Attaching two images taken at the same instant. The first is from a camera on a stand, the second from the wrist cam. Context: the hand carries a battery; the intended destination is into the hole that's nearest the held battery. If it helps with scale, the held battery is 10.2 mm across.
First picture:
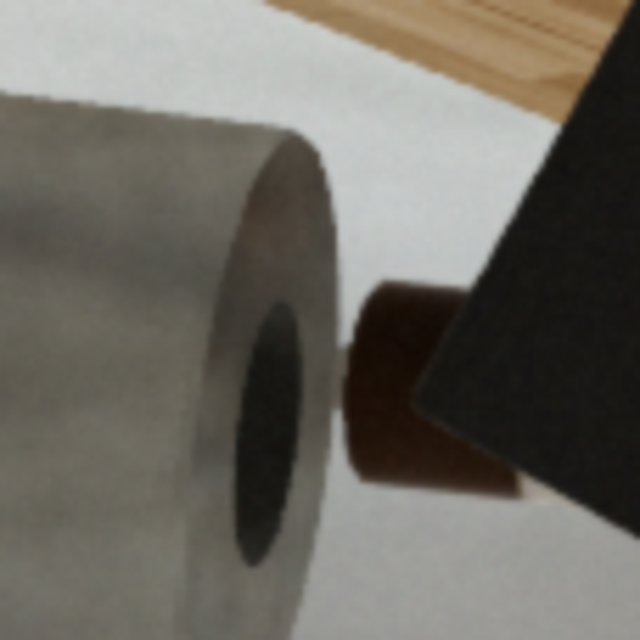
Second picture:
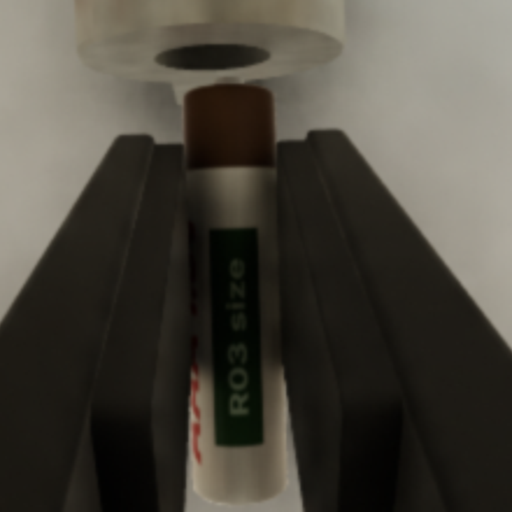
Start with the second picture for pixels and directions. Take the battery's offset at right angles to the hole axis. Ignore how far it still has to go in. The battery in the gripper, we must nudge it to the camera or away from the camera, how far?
Away from the camera, 3 mm.
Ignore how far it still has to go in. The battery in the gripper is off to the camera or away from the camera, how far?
To the camera, 3 mm.
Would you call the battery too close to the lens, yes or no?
Yes
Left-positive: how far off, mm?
-2 mm
